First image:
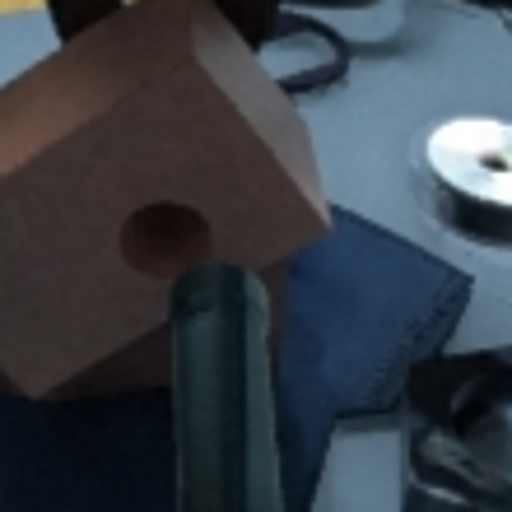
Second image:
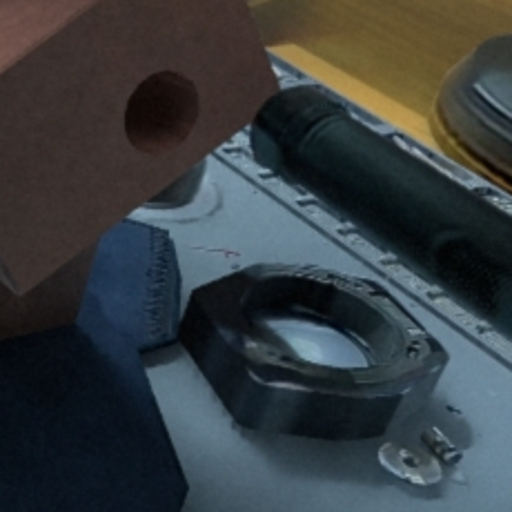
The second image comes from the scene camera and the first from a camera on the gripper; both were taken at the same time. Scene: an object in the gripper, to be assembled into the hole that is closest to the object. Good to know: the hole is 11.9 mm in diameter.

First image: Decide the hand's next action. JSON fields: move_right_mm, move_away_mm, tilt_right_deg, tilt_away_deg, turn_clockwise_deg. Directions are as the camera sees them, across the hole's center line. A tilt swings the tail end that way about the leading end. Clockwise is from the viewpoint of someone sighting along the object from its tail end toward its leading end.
{"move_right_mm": -5.4, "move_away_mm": 3.2, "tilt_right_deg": 1, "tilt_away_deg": -8, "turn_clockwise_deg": 0}
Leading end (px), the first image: (216, 293)
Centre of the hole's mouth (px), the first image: (166, 241)
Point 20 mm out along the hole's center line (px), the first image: (169, 325)
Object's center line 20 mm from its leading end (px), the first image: (224, 412)
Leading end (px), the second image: (283, 123)
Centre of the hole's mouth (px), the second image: (162, 113)
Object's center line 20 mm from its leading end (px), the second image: (393, 197)
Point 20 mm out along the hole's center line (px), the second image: (252, 156)
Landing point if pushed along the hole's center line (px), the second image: (198, 87)
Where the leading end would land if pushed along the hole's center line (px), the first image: (209, 218)

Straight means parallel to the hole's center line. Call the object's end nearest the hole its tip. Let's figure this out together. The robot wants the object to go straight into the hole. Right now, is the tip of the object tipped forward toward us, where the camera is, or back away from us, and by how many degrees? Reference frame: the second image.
Forward toward us, 3 degrees.

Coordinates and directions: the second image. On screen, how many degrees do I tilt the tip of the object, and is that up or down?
7°, down
